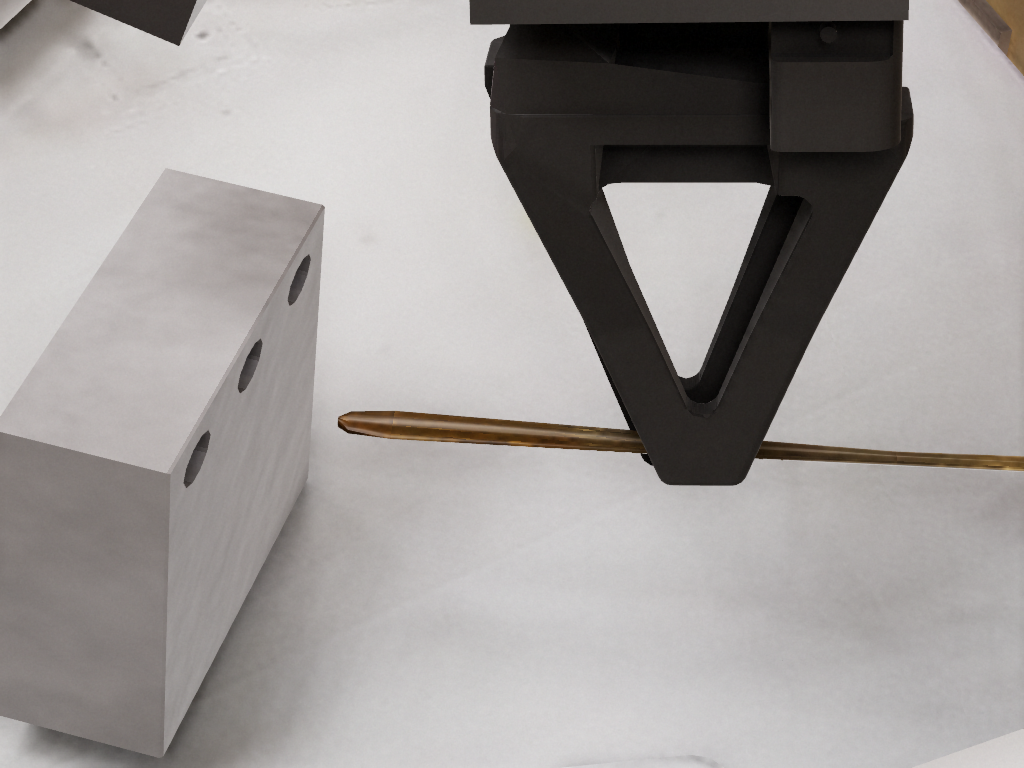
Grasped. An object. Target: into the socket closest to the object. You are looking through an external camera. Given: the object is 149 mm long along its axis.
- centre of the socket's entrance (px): (250, 366)
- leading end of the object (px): (338, 421)
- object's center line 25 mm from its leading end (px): (479, 430)
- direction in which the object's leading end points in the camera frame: [-1.00, -0.06, 0.04]
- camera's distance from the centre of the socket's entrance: 53.3 cm
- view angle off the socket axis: 76°
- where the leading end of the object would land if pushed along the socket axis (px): (249, 400)
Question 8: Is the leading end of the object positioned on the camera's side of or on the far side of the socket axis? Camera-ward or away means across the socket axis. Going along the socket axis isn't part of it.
far side
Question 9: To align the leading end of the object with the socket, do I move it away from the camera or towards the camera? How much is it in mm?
5.7 mm towards
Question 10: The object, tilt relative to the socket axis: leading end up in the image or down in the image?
down
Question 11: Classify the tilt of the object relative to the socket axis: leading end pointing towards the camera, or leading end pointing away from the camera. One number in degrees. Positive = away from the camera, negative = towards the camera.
-6
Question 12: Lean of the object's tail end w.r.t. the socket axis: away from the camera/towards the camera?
away
